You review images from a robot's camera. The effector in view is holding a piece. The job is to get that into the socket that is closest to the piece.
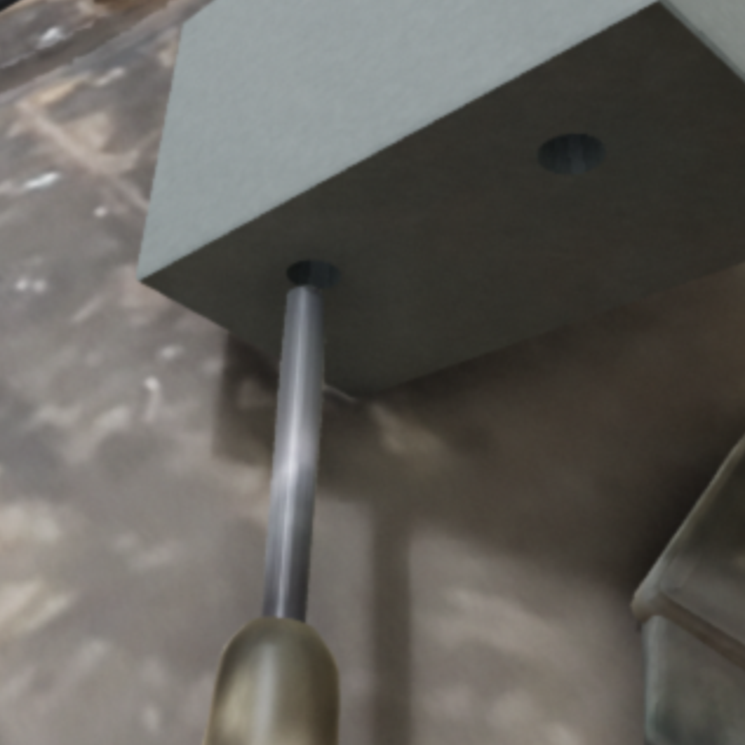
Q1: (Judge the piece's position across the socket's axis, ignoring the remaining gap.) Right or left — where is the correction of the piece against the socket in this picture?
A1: Right
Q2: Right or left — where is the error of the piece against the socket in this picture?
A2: Left
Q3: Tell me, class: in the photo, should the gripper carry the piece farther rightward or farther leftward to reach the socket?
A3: It should carry it farther rightward.
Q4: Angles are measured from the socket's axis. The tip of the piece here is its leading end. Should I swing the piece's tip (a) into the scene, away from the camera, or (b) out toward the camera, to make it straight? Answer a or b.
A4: b
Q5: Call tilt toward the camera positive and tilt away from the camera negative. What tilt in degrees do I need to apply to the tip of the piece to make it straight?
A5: +4.3°
